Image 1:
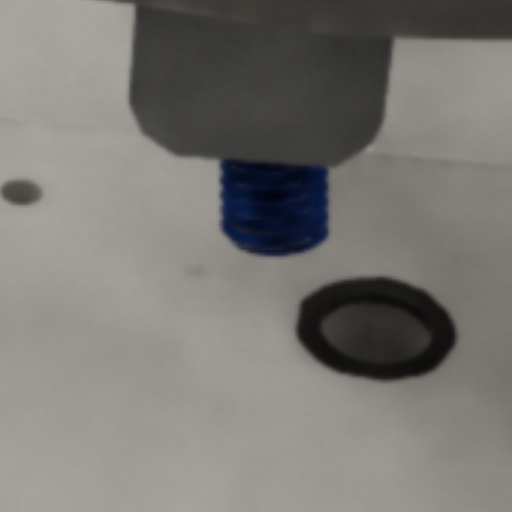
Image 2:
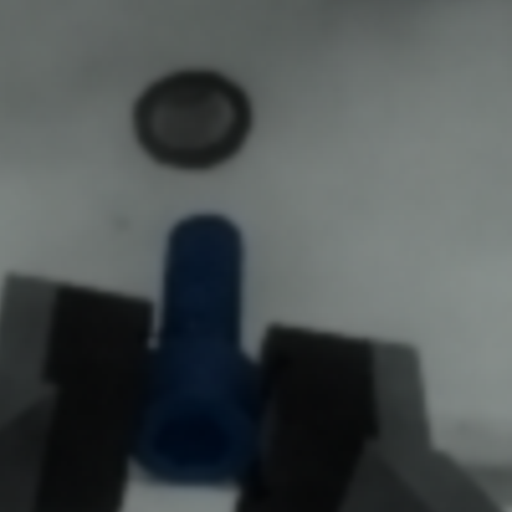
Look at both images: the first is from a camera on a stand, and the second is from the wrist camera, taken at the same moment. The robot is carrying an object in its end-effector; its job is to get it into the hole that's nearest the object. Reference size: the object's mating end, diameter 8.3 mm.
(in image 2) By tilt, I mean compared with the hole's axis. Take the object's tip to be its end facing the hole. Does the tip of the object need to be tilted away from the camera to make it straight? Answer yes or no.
yes
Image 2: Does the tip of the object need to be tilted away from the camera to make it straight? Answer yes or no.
yes
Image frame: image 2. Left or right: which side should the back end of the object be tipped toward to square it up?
Right
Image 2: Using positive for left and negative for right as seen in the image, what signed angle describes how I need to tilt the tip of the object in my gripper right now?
10°
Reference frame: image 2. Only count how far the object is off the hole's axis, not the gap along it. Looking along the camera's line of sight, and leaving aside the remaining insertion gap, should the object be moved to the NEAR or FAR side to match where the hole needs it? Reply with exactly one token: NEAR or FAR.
NEAR
